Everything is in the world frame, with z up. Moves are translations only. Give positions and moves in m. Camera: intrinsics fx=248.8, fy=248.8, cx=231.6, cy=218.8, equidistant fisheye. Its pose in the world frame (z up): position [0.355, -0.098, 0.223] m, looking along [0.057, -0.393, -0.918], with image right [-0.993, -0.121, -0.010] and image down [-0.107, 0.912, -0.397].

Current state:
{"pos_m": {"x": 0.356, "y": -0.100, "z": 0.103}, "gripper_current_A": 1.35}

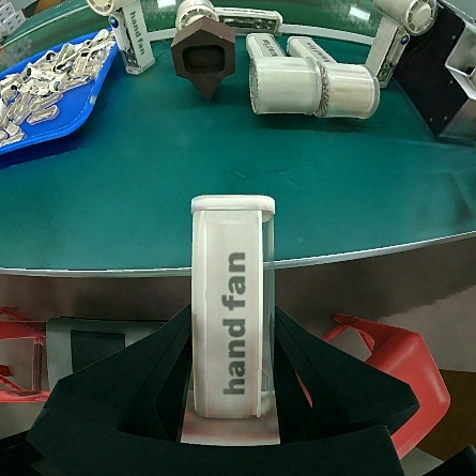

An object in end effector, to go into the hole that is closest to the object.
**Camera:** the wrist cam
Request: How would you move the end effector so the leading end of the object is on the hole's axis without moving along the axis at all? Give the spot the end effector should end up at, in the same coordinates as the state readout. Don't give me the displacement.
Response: {"x": 0.381, "y": -0.097, "z": 0.089}
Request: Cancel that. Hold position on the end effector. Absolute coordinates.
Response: {"x": 0.356, "y": -0.100, "z": 0.103}
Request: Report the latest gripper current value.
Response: 1.35 A
